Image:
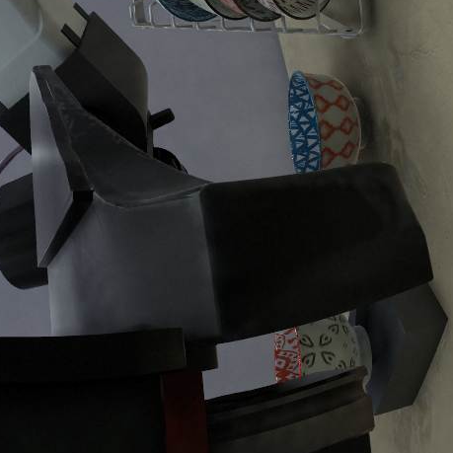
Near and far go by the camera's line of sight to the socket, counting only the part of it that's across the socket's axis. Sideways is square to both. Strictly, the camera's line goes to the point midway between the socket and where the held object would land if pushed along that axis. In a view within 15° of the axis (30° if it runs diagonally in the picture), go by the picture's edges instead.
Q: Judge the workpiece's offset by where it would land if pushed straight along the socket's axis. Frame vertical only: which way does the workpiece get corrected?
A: Toward the top
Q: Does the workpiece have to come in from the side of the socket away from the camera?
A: No
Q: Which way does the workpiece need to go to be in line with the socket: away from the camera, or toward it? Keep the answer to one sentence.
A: It needs to go away from the camera.
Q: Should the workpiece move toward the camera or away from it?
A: away
